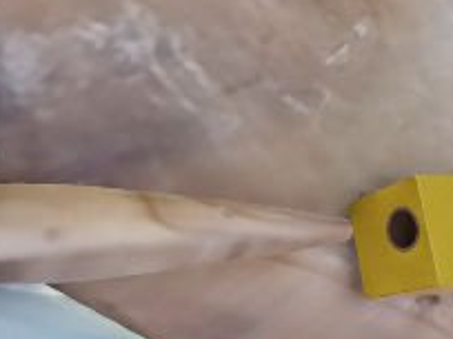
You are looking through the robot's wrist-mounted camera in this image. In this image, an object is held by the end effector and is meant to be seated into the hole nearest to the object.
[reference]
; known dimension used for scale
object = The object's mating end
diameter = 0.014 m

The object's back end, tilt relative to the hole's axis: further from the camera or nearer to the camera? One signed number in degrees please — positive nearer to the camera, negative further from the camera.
0.3
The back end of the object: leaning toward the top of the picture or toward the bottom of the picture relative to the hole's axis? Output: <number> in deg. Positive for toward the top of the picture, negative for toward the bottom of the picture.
0.4
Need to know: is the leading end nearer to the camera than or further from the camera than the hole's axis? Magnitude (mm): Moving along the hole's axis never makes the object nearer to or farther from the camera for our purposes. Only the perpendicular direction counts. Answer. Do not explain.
2 mm nearer
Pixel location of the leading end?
(349, 230)
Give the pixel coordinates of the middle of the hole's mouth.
(402, 229)
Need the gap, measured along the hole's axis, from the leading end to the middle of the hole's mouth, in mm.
29
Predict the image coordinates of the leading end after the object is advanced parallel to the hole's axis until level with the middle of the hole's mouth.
(405, 229)
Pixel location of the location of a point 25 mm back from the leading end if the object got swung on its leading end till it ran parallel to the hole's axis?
(297, 230)
